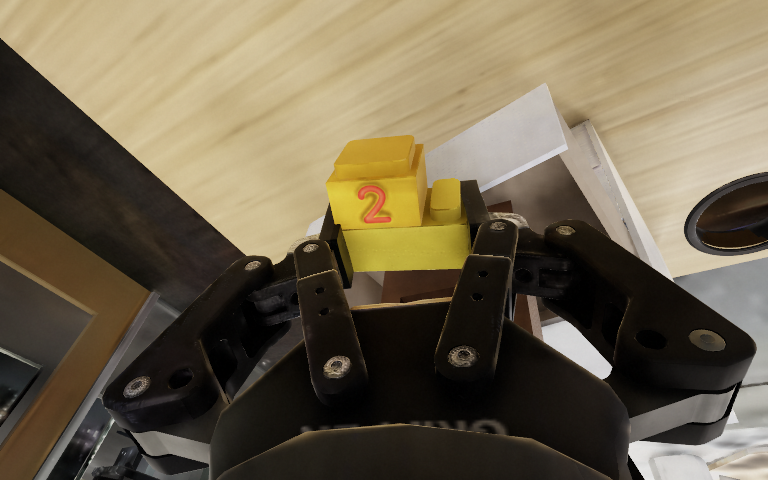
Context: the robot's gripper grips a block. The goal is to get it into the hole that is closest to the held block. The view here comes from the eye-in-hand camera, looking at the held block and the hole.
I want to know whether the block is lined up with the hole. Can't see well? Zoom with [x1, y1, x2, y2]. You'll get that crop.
[310, 70, 610, 370]
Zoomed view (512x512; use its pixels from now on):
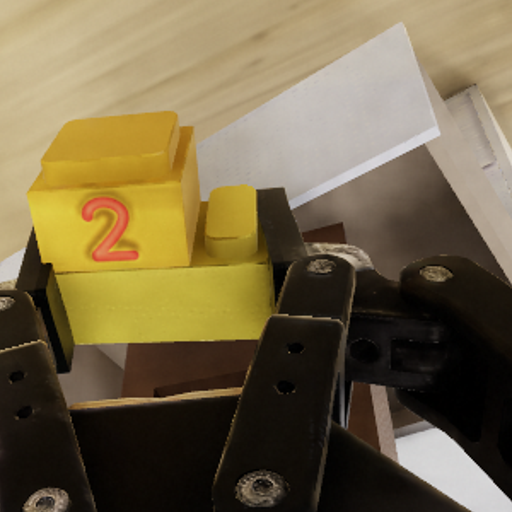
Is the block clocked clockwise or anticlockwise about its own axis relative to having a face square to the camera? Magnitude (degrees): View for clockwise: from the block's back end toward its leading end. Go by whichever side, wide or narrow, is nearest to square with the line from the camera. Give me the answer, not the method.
10° clockwise
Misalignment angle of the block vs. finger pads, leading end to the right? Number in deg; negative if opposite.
-1
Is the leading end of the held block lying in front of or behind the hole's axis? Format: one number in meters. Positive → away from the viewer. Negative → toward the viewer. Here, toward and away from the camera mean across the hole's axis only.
+0.0048
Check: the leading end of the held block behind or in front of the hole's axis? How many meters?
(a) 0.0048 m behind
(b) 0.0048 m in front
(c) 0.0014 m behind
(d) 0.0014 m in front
a
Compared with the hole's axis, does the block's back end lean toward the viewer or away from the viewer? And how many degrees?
6° away
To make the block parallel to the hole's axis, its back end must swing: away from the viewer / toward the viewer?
toward
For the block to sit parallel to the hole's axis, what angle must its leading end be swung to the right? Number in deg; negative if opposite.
+18
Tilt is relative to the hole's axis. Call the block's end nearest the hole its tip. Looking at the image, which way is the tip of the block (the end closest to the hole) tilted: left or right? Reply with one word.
left
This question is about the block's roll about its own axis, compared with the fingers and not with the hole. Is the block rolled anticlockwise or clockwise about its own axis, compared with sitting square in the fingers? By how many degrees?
7° clockwise
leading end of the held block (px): [171, 303]
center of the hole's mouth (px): [232, 421]
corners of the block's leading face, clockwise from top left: [88, 274], [271, 265], [273, 339], [61, 345]
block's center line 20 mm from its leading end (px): [161, 229]
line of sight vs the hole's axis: 39°
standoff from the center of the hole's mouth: 0.0435 m
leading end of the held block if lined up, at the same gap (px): [173, 317]
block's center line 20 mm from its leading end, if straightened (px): [137, 244]
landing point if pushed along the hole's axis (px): [230, 407]
